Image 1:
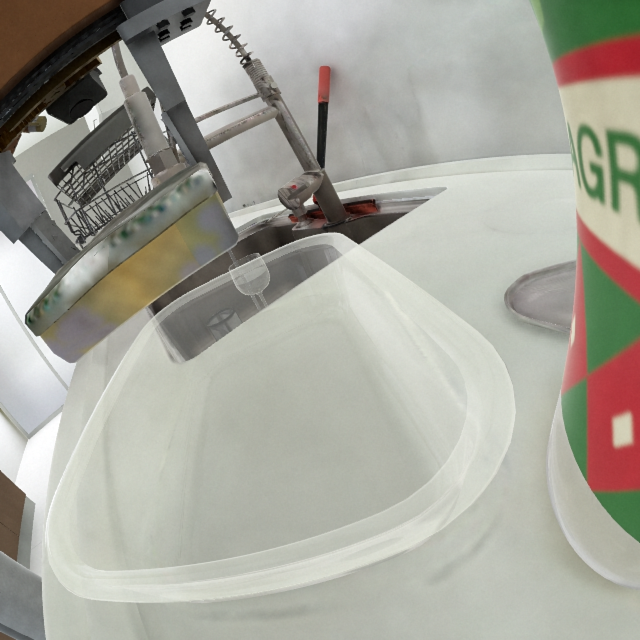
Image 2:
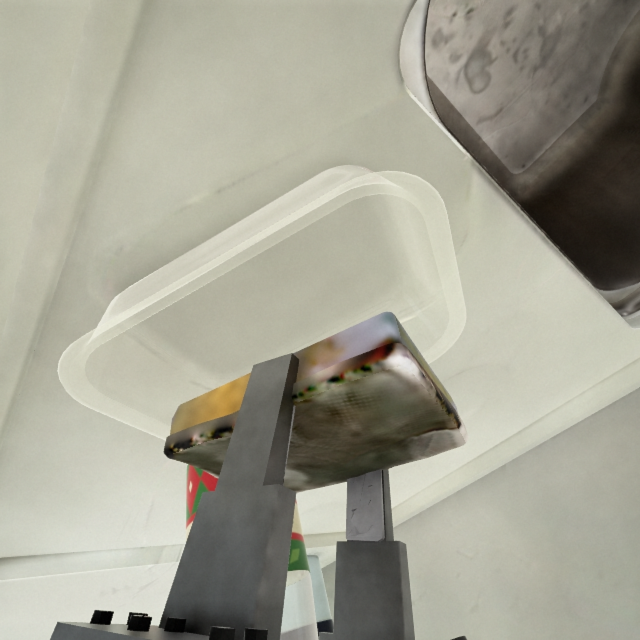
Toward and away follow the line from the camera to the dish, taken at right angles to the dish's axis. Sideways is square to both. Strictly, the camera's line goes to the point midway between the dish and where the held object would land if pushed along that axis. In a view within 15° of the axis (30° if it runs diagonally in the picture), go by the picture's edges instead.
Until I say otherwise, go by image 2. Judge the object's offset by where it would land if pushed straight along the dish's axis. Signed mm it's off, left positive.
-8 mm
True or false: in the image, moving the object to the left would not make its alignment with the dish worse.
True
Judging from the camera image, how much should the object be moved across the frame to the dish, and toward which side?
8 mm toward the left
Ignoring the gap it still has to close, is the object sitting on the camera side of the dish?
Yes
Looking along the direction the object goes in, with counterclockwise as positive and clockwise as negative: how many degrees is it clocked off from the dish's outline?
6°
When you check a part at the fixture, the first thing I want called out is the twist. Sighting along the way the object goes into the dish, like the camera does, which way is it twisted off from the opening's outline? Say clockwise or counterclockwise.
counterclockwise
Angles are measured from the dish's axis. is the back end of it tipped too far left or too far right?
left
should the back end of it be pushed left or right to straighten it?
right
